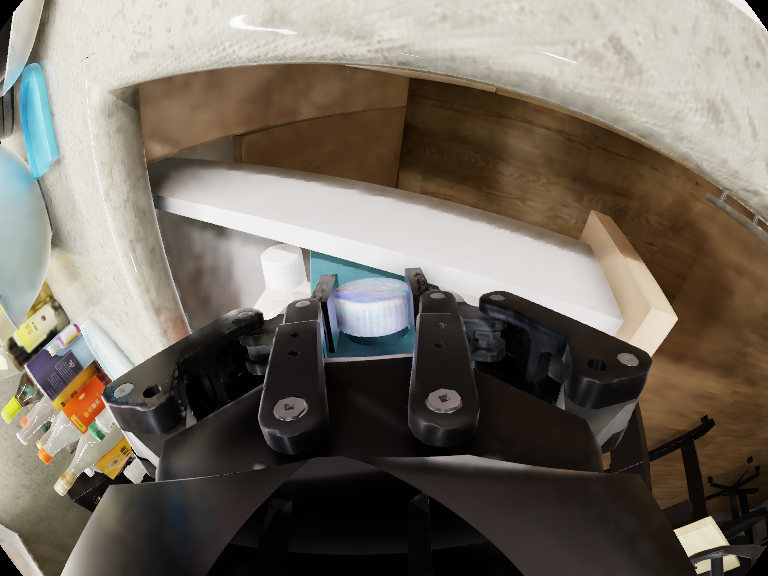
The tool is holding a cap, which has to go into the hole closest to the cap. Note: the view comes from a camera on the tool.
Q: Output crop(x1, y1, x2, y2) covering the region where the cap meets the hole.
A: crop(280, 260, 450, 430)
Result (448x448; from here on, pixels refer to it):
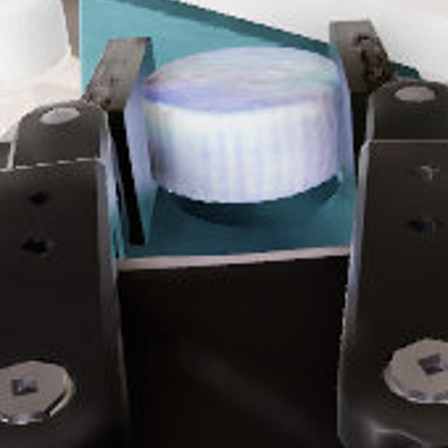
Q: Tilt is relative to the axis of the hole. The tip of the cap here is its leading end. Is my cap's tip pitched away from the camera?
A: No.
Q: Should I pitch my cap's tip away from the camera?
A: Yes.
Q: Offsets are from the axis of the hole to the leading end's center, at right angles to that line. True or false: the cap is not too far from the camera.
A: True
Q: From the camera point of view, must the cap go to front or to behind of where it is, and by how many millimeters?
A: To behind, 10.3 mm
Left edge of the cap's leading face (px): (148, 163)
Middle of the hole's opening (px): (249, 159)
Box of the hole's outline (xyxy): [154, 103, 344, 227]
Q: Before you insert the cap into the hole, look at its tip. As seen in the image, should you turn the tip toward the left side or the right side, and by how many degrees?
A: The left side, 3 degrees
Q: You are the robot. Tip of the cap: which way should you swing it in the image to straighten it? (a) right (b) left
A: b
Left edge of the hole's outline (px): (154, 161)
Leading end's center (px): (247, 156)
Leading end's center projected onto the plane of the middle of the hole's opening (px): (248, 198)
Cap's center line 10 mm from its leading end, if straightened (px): (246, 107)
